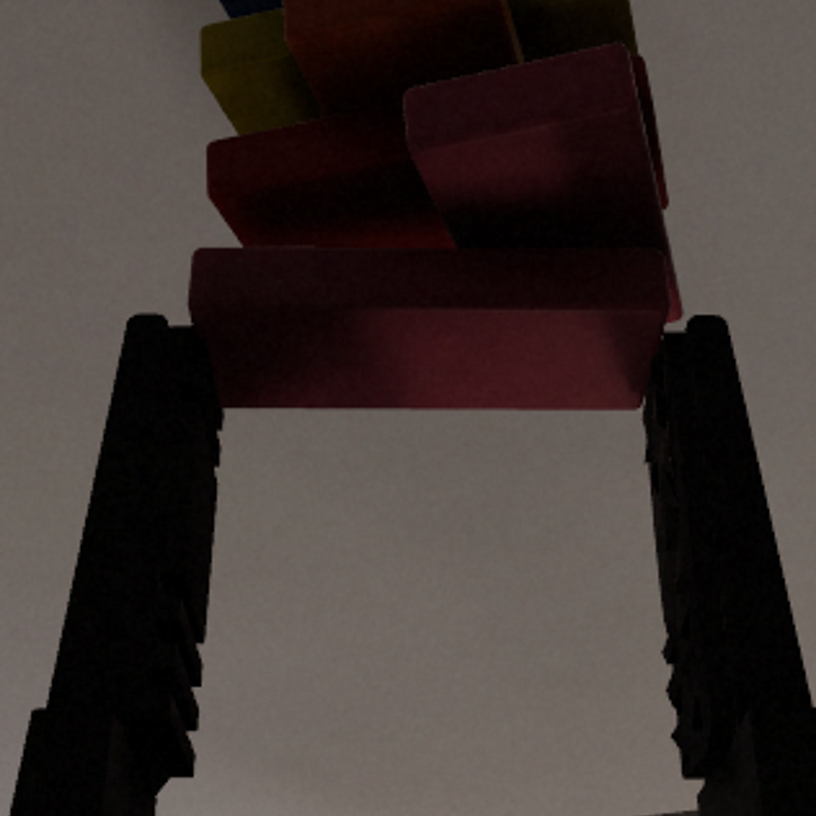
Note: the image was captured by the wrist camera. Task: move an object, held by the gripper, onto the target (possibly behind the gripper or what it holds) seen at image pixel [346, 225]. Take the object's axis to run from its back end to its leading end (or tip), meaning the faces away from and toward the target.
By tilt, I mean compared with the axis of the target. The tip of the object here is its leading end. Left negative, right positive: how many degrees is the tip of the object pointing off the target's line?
4.6°

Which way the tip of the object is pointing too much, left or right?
It points too much to the right.

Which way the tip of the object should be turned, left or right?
It should be turned to the left.

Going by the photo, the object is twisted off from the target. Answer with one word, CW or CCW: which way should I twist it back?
CCW

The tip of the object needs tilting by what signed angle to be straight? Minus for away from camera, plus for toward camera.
+5.2°

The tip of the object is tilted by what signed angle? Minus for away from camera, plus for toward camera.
-5.2°

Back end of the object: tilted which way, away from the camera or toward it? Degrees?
Toward the camera, 5.2°

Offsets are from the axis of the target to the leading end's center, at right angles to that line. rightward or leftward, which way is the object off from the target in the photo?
rightward

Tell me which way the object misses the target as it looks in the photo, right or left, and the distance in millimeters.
Right, 7.3 millimeters

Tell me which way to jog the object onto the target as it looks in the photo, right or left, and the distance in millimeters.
Left, 7.3 millimeters
